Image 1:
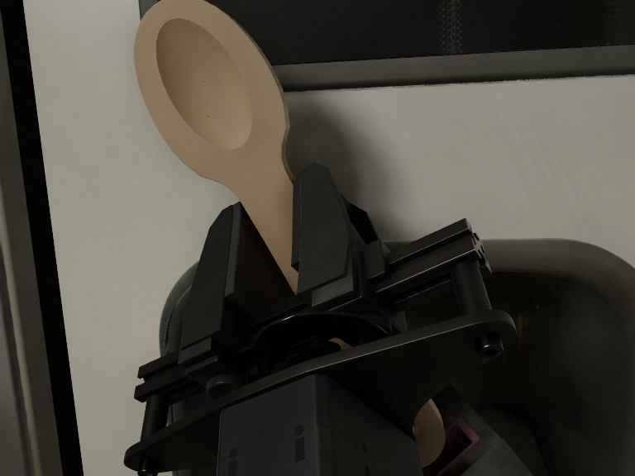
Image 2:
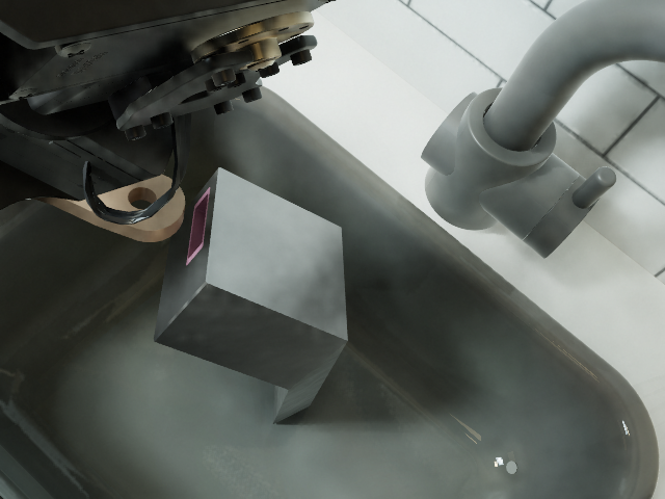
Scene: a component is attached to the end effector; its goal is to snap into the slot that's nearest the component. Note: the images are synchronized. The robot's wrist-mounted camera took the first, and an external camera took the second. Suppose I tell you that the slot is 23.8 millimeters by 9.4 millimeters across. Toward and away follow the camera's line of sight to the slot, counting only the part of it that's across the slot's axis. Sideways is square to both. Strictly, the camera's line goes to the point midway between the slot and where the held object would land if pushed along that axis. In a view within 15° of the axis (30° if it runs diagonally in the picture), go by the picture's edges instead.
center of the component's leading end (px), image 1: x=423, y=459
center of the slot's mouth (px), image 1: x=436, y=457
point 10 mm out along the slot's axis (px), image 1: x=421, y=441
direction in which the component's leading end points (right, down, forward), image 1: [0.49, 0.86, 0.15]
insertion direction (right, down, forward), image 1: [0.56, 0.67, 0.49]
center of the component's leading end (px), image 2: x=182, y=217
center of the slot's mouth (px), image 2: x=198, y=225
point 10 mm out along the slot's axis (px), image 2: x=171, y=212
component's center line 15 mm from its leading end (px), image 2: x=137, y=203
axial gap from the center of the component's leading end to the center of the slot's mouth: 7.1 mm
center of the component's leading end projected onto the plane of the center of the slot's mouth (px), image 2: x=202, y=226
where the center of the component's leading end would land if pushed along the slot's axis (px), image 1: x=434, y=471
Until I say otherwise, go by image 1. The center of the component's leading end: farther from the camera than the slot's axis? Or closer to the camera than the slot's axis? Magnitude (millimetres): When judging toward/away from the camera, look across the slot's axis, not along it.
2.9 mm closer
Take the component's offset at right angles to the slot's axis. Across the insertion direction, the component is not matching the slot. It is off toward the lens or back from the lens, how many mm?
Toward the lens, 2.9 mm.
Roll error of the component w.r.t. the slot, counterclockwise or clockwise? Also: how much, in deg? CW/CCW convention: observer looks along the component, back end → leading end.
16 degrees clockwise
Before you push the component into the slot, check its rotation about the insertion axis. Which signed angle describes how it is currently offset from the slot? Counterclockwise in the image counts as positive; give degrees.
-16°
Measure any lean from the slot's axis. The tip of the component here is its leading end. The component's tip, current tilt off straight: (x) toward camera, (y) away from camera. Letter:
x
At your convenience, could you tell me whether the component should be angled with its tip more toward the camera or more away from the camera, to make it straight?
Away
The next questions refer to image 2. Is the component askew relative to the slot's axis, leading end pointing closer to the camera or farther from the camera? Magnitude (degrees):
21 degrees closer
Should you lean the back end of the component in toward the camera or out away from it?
toward
